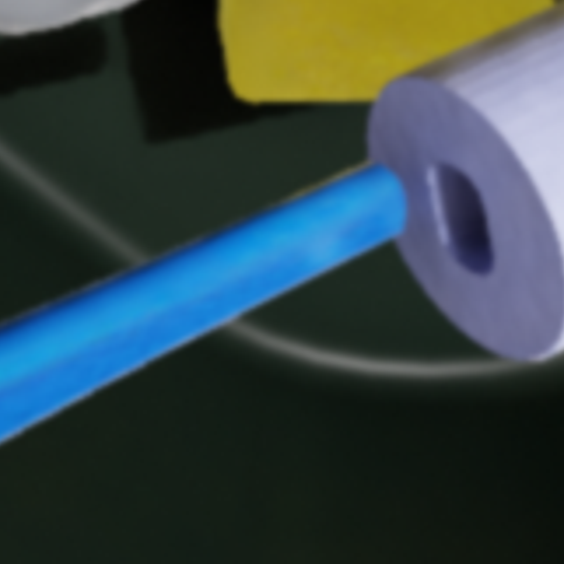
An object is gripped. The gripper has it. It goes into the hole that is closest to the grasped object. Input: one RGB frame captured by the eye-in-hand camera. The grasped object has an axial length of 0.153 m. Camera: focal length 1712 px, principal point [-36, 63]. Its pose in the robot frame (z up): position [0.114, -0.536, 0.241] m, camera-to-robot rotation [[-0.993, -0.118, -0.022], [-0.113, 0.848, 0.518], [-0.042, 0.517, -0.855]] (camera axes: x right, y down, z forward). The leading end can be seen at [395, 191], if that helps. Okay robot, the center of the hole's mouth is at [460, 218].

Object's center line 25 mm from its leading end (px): [209, 282]
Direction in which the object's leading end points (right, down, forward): [0.88, -0.37, 0.29]
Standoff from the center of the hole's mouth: 3 mm
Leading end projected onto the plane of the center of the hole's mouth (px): [415, 182]
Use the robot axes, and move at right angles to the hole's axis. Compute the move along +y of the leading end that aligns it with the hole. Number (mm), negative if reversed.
-1
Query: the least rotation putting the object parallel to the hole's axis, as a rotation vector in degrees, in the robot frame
[0, 1, 0]
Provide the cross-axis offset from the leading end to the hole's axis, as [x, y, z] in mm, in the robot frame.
[-3.6, -0.5, 6.9]
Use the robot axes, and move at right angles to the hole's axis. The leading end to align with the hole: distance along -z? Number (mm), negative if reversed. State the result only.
-7
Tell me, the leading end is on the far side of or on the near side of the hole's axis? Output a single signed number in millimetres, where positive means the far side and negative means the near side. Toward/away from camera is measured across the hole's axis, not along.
5
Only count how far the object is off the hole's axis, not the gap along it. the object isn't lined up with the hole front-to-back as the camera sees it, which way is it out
back, away from the camera
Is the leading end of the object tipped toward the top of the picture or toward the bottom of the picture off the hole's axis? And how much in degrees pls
1° up
